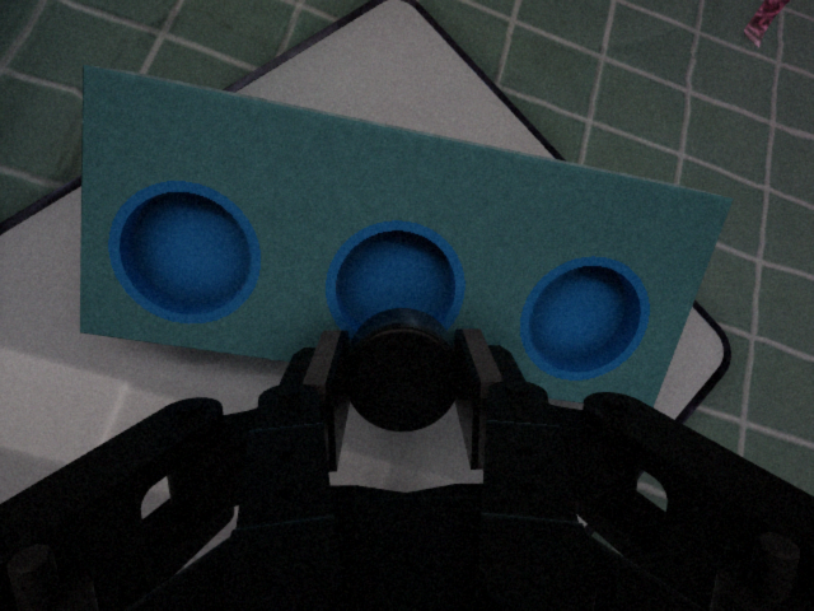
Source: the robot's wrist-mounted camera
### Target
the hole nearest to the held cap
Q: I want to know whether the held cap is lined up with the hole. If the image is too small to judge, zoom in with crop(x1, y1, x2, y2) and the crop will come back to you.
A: crop(150, 180, 520, 550)
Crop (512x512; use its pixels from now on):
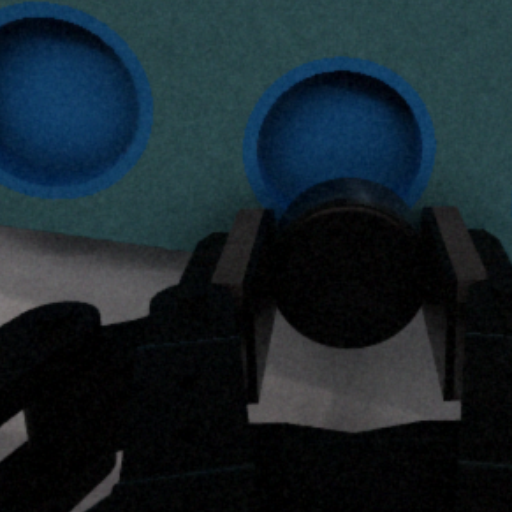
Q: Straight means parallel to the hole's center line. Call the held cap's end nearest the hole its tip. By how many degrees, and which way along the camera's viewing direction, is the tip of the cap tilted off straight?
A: 6° away from the camera
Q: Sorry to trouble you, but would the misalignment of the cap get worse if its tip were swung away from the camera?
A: Yes
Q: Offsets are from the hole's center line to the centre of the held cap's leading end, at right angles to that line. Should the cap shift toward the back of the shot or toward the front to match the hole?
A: Toward the front
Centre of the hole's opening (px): [340, 152]
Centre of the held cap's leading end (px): [348, 248]
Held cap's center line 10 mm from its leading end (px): [348, 266]
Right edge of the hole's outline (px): [421, 136]
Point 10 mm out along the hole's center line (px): [343, 169]
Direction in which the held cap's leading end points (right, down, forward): [-0.03, -0.25, 0.97]
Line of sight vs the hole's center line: 19 degrees
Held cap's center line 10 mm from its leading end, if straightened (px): [352, 270]
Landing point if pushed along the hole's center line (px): [346, 240]
